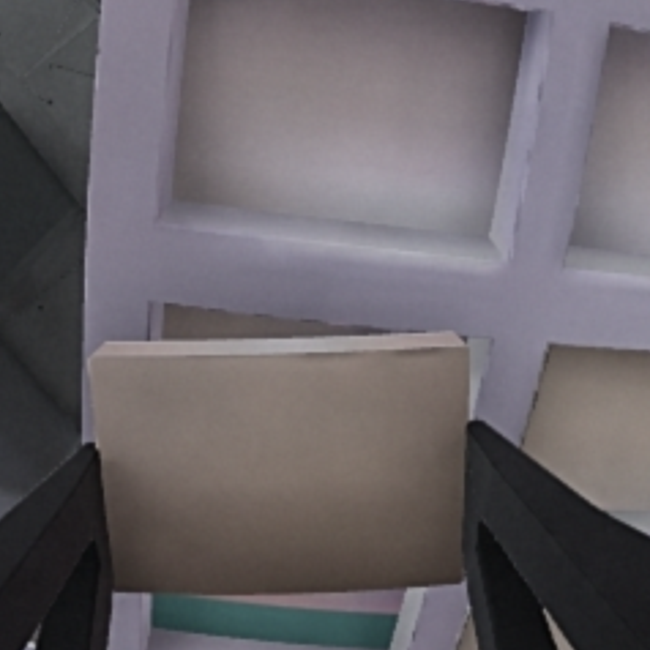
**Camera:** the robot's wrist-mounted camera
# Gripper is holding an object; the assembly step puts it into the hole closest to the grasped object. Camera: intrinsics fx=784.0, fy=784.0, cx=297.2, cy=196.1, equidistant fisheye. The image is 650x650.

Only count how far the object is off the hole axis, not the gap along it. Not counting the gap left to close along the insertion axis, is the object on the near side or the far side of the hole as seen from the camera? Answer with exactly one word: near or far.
near
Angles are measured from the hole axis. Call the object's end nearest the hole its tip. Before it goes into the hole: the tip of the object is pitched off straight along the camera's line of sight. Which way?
Away from the lens
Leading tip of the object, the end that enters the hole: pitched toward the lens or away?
Away
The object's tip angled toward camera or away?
away
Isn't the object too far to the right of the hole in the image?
No
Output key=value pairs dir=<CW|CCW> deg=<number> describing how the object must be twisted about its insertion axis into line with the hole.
dir=CW deg=9
